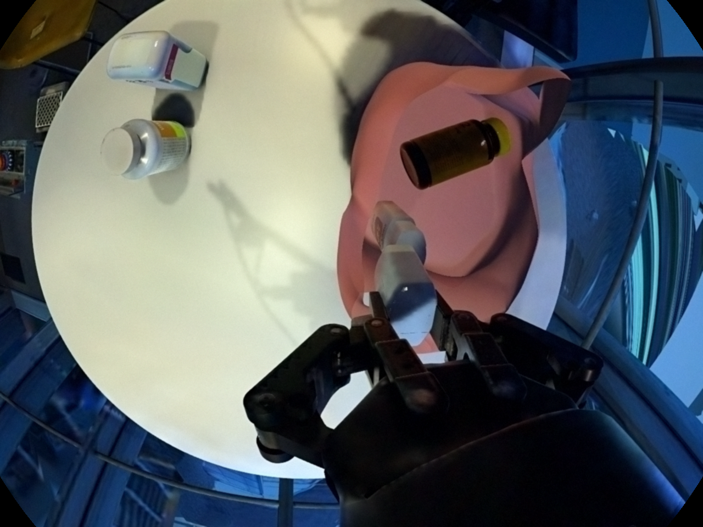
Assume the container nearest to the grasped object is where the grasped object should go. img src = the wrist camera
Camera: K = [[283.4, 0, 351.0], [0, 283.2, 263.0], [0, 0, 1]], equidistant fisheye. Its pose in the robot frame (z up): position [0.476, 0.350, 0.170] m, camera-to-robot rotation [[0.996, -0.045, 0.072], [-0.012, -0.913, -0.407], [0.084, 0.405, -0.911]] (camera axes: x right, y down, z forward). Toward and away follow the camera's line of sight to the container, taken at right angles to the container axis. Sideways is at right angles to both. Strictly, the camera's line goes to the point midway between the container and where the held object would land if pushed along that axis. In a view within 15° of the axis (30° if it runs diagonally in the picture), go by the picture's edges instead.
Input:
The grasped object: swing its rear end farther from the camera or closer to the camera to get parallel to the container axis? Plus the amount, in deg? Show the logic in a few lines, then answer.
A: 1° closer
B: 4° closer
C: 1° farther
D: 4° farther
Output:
If it were straight, the grasped object would be seen about 30° from end-on
It's seen about 34° from end-on
Its rear end leans 34 - 30 = 4° farther from the camera, so its leading end points closer to the camera
Answer: B

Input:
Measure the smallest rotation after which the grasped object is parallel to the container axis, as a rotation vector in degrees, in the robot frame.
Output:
[-5, 2, 0]

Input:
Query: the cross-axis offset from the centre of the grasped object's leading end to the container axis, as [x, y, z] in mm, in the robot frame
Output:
[15.1, 4.0, 0.0]

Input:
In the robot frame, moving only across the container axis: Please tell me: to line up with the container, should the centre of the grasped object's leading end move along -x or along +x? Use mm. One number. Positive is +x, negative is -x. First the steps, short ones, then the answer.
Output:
Move right ≈ 14.9 mm, along [0.85, 0.52, 0.00]
Move farther from the camera ≈ 4.5 mm, along [0.52, -0.85, 0.00]
x: 14.9 × 0.85 + 4.5 × 0.52 = 15.0 mm
Answer: +15.0

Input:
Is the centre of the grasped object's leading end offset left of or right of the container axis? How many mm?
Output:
14.9 mm left

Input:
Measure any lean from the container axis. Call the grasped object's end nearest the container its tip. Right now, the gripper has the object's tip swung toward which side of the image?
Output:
Right

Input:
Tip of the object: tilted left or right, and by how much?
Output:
Right by 5°
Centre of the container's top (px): [409, 256]
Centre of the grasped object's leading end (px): [396, 275]
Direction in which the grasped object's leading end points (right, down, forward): [-0.04, -0.49, 0.87]
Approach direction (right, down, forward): [-0.08, -0.40, 0.91]
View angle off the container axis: 28°
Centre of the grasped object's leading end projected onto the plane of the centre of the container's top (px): [389, 262]
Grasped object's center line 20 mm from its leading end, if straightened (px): [403, 290]
